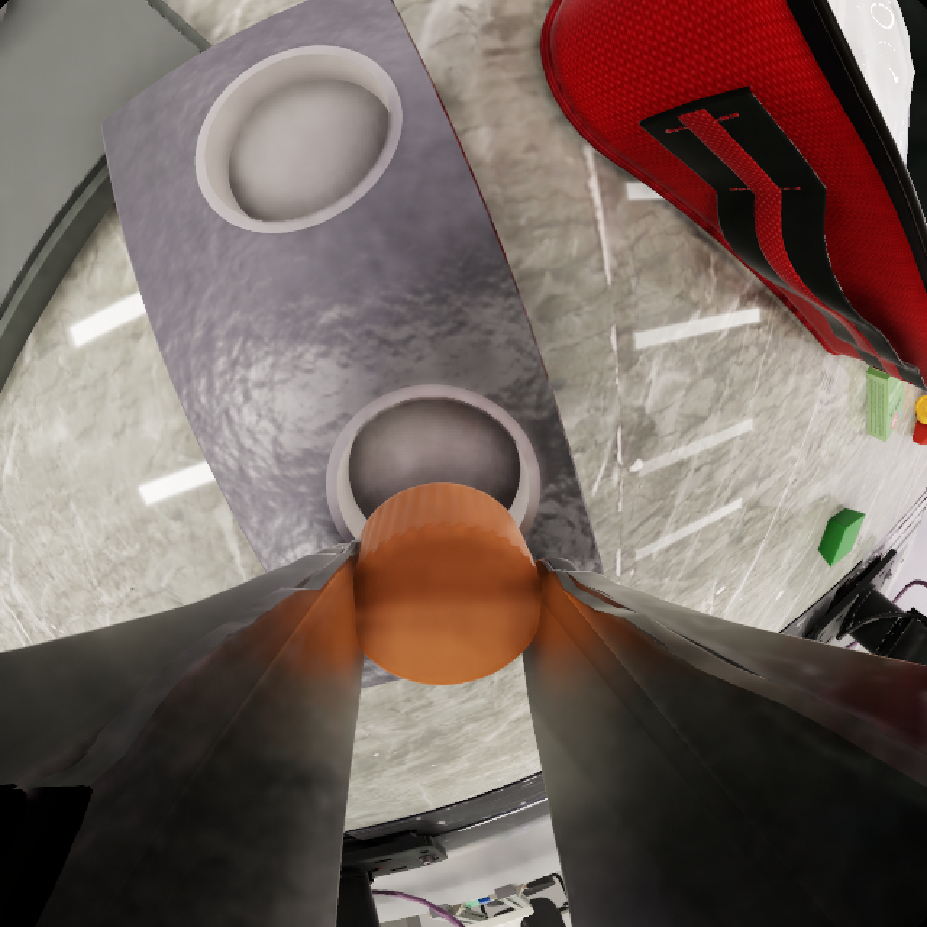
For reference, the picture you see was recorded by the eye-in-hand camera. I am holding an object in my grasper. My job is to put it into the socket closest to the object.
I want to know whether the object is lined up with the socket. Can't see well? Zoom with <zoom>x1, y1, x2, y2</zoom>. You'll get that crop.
<zoom>180, 240, 680, 740</zoom>
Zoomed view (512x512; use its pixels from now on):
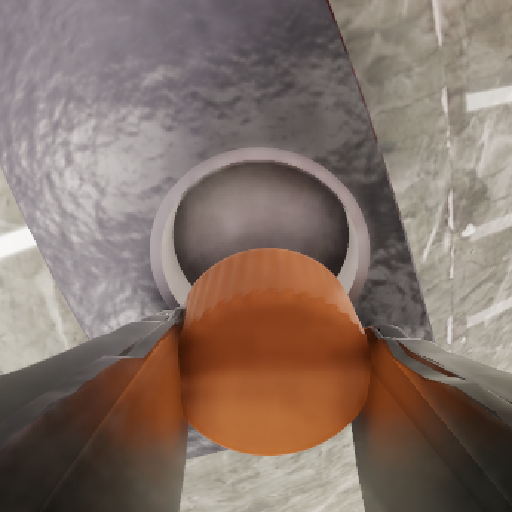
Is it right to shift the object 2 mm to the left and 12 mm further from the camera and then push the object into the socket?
Not yet. That move goes the wrong way. Tilt the object's rear end 3 degrees to the left, pivoting on its leading end. Move the object 2 mm to the left and 12 mm nearer to the camera. Then guide it straight in.
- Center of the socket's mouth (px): (259, 259)
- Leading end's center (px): (267, 330)
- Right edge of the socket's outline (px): (357, 262)
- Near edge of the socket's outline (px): (262, 159)
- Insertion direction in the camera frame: [-0.04, -0.30, 0.95]
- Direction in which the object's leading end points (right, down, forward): [-0.10, -0.29, 0.95]
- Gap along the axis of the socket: 2 mm
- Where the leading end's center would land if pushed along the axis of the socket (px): (267, 324)
